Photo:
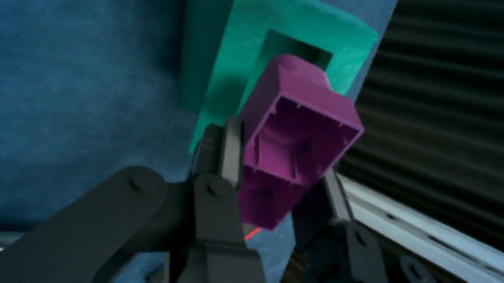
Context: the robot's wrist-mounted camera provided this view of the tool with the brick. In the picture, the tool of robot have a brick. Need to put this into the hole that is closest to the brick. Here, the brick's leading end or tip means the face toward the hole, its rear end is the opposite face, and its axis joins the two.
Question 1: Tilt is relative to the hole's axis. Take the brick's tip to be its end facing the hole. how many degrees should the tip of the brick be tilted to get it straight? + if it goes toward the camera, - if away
-7°
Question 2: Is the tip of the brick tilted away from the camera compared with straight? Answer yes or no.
no
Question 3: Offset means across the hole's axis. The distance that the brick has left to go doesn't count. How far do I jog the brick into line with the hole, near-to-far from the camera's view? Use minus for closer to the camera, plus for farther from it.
+2 mm
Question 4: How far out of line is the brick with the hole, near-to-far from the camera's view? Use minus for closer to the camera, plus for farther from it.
-2 mm
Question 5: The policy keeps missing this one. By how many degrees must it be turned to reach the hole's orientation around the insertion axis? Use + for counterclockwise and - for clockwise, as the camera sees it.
6°
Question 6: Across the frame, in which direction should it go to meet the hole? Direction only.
right
